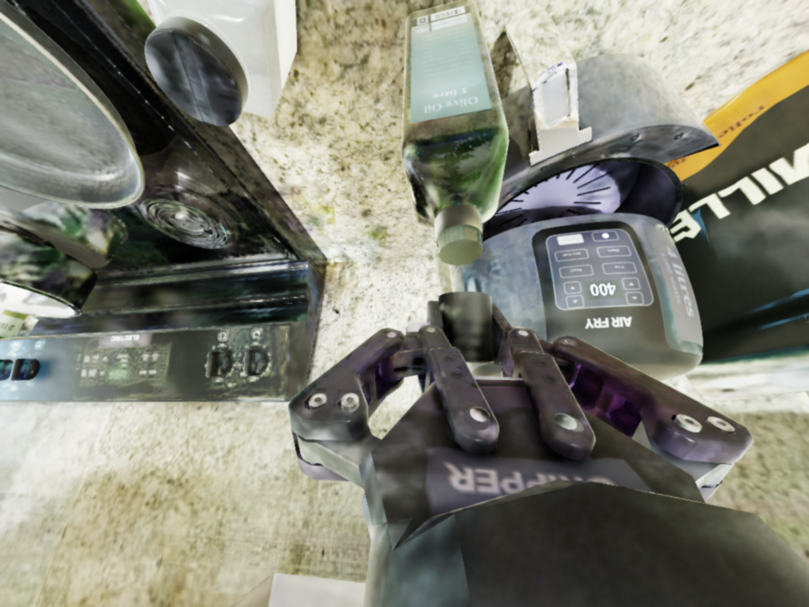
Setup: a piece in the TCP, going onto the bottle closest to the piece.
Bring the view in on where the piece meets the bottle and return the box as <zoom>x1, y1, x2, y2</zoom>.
<zoom>370, 210, 540, 380</zoom>
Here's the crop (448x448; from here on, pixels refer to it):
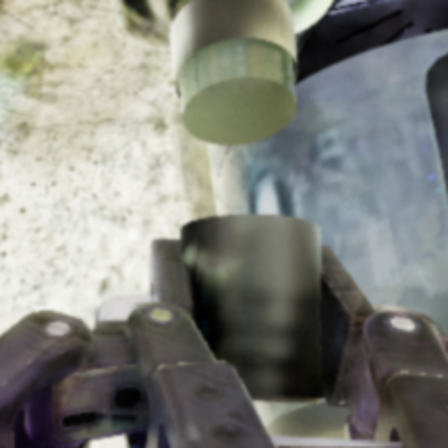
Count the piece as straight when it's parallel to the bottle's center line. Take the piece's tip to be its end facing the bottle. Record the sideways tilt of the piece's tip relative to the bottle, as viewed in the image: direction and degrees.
Right, 5°
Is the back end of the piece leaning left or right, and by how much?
Left, 5°
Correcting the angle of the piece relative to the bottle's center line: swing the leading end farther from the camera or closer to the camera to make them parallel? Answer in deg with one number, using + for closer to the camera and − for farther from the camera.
-14
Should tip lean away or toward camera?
away
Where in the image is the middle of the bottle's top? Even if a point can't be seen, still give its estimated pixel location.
(238, 113)
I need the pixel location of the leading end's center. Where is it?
(248, 230)
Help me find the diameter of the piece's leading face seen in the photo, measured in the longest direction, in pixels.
140
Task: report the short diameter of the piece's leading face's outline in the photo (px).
31
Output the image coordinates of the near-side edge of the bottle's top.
(235, 77)
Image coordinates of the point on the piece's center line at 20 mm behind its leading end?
(248, 319)
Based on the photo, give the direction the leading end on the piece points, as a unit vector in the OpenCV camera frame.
[0.05, -0.98, 0.20]
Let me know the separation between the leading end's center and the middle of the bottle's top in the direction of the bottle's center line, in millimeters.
31.8
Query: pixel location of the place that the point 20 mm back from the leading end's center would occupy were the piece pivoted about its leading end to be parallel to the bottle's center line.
(256, 314)
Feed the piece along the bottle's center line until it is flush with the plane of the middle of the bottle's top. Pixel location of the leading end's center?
(237, 115)
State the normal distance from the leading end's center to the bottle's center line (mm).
0.7
